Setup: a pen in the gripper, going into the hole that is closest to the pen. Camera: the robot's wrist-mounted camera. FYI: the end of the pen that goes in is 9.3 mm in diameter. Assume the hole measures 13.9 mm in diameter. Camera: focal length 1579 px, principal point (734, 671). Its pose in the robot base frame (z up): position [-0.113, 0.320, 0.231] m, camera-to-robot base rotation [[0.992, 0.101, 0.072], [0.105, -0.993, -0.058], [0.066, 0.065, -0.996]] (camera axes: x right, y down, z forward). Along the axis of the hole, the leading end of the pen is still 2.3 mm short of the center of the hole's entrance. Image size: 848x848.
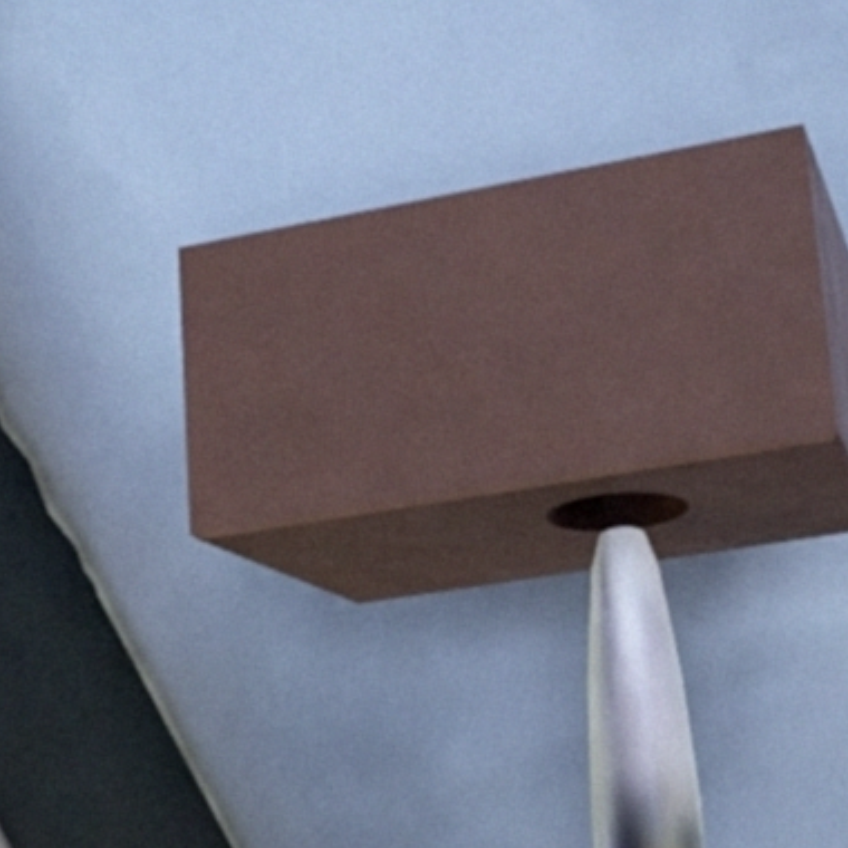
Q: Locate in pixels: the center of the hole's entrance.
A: (617, 512)
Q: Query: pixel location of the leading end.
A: (621, 531)
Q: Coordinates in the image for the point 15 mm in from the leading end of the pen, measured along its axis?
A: (634, 680)
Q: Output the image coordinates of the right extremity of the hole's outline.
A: (689, 507)
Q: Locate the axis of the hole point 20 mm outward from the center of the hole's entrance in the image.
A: (635, 715)
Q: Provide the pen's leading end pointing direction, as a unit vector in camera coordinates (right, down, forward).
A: [-0.10, -0.95, 0.29]
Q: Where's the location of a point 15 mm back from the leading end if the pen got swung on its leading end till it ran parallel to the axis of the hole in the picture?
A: (634, 684)
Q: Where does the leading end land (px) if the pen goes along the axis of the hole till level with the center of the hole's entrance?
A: (619, 508)
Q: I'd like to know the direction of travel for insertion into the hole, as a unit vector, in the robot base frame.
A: [-0.18, 0.96, -0.23]
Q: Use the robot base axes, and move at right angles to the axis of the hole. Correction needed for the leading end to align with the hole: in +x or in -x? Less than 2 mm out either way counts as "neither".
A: neither
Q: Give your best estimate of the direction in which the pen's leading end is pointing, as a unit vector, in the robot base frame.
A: [-0.18, 0.92, -0.36]
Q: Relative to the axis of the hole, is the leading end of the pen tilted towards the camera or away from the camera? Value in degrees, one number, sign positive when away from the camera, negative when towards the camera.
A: +8
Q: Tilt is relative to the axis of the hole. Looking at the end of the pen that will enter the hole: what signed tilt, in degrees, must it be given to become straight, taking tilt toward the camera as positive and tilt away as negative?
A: 8°
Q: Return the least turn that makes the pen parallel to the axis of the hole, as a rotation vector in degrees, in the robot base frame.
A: [7, 1, 0]
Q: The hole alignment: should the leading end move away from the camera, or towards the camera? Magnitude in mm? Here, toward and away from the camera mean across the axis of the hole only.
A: 2 mm away
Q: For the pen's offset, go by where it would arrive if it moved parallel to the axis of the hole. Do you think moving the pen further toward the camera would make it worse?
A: Yes
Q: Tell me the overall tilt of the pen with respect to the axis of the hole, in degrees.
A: 8
